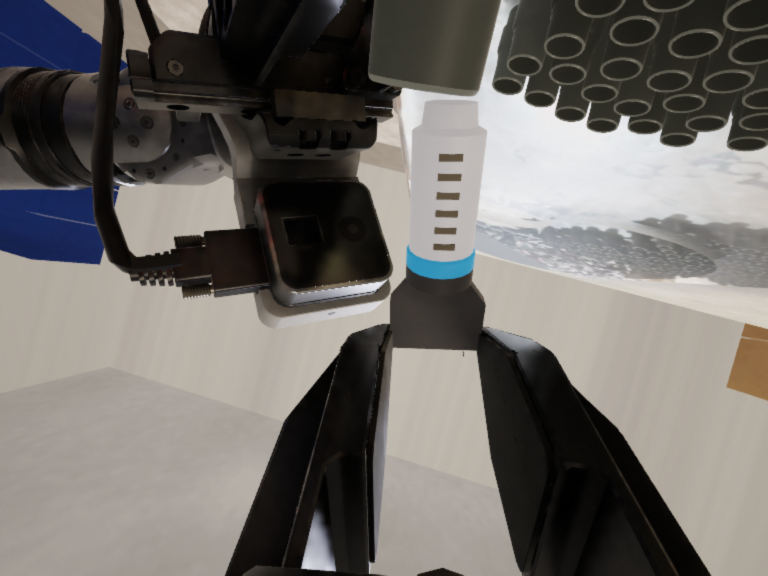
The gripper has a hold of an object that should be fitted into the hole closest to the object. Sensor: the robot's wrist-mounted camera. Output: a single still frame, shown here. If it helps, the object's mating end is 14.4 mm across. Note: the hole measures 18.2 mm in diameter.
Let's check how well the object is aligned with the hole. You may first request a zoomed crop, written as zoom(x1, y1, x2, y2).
zoom(310, 70, 590, 350)
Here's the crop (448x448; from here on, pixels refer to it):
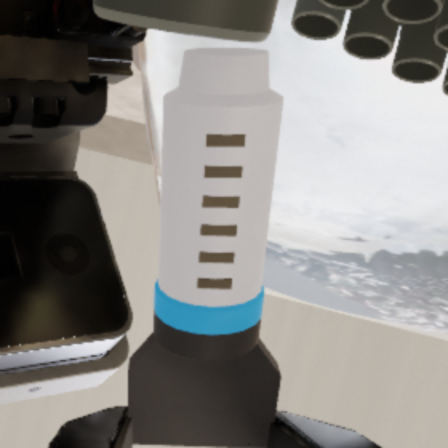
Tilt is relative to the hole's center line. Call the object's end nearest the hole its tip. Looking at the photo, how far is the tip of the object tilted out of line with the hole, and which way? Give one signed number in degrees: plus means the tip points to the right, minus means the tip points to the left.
-7.6°
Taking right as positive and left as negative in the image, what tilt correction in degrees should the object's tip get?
7.6°
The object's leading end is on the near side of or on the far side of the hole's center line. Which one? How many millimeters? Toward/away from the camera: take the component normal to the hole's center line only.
Can't tell exactly from this view: probably between 6.0 mm to the near side and 6.0 mm to the far side. A closer look or another angle would help.
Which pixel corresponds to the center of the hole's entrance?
(180, 26)
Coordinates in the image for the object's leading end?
(226, 51)
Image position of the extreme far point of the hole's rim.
(183, 22)
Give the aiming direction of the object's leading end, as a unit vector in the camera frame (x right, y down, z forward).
[-0.01, -0.86, -0.51]
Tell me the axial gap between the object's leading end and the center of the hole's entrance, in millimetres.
1.8 mm
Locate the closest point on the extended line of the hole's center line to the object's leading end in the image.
(177, 43)
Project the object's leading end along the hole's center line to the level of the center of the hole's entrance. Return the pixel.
(229, 34)
